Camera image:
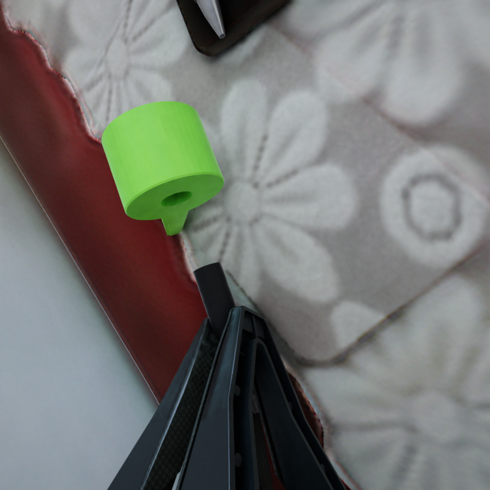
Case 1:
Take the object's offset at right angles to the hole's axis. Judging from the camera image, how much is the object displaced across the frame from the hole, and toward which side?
1.6 mm toward the right

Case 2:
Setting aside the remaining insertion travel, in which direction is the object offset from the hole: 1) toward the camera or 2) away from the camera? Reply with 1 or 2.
2
